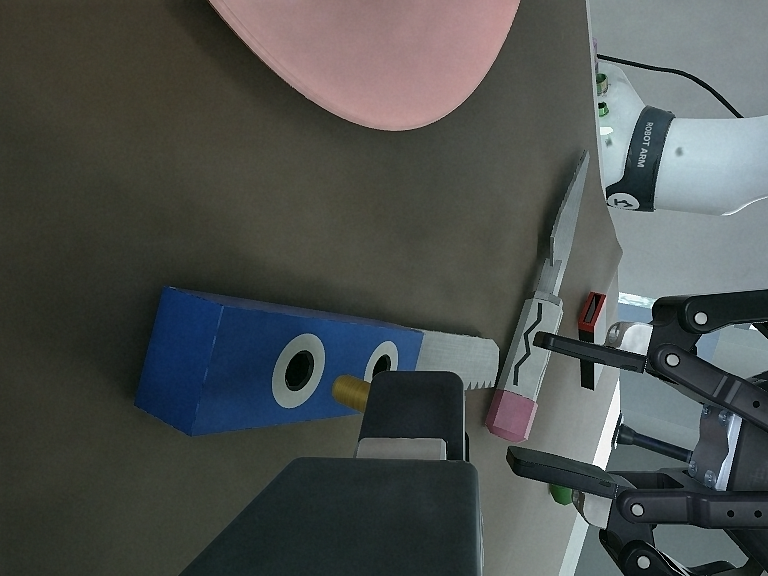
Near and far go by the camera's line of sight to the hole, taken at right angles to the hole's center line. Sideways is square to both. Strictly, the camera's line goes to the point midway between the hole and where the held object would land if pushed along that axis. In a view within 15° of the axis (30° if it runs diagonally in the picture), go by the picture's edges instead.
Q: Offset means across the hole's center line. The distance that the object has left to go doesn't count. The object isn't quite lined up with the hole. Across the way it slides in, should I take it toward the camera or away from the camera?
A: toward
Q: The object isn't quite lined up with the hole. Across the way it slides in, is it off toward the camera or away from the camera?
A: away
